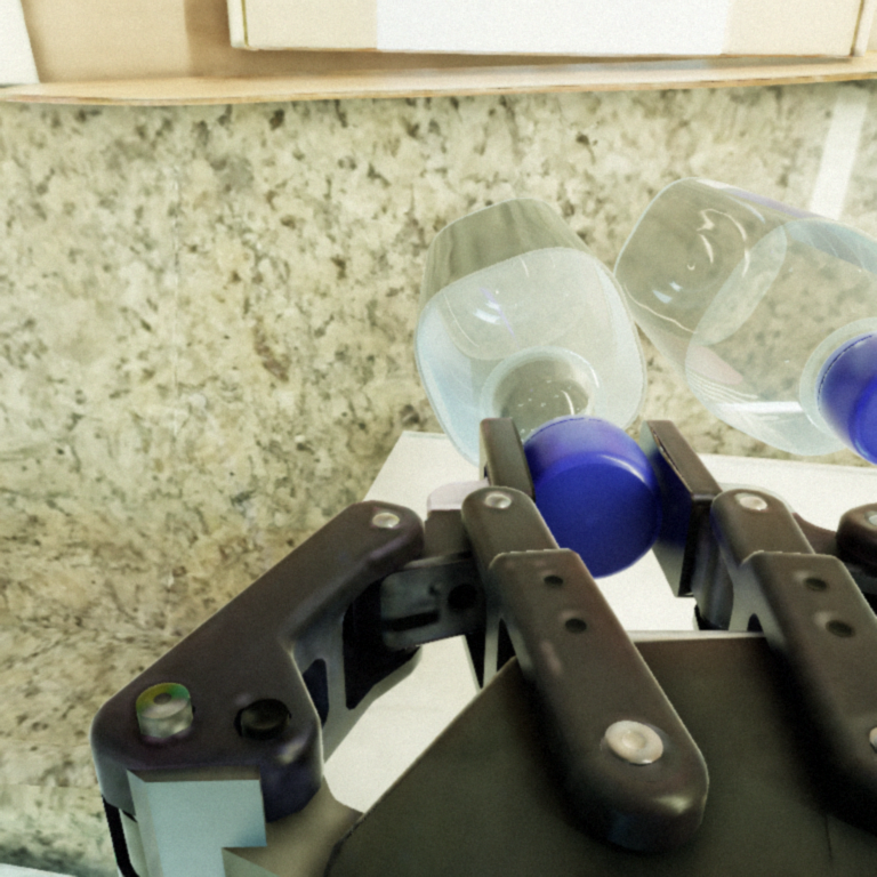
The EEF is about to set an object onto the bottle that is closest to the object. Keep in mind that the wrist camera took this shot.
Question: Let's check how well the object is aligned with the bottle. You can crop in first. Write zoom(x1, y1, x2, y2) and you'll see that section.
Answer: zoom(480, 350, 710, 580)
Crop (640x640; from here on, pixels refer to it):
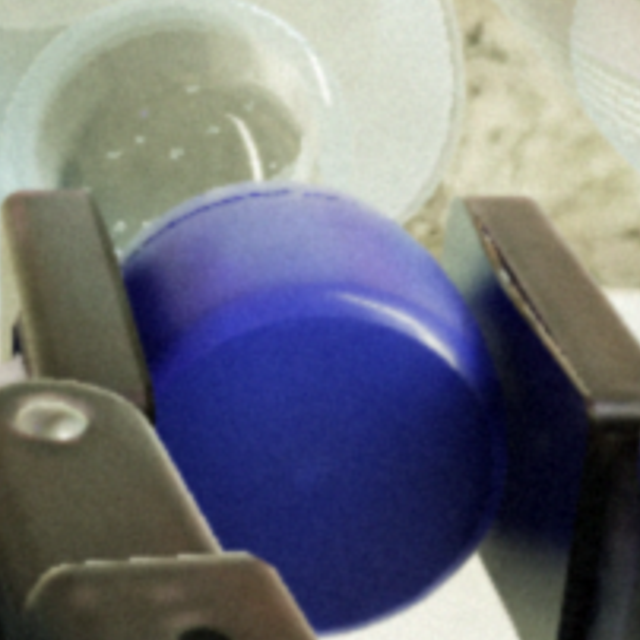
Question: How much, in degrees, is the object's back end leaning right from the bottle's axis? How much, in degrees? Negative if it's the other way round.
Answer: 1
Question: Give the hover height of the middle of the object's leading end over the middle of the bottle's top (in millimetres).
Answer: 16.7 mm
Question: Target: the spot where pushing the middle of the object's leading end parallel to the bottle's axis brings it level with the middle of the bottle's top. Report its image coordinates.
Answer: (234, 254)
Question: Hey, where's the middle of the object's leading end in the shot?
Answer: (262, 341)
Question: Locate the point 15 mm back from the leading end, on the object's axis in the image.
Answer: (294, 433)
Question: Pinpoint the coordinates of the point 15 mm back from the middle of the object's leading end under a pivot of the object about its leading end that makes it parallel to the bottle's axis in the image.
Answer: (292, 433)
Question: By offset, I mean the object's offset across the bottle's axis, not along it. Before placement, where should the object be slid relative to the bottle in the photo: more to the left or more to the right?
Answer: It should be slid more to the left.
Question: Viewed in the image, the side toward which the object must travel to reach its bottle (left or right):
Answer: Left
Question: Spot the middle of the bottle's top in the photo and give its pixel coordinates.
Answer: (199, 239)
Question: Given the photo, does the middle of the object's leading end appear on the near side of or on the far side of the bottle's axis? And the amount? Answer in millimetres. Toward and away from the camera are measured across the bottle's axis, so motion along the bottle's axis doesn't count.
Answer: Far side, 2.3 mm
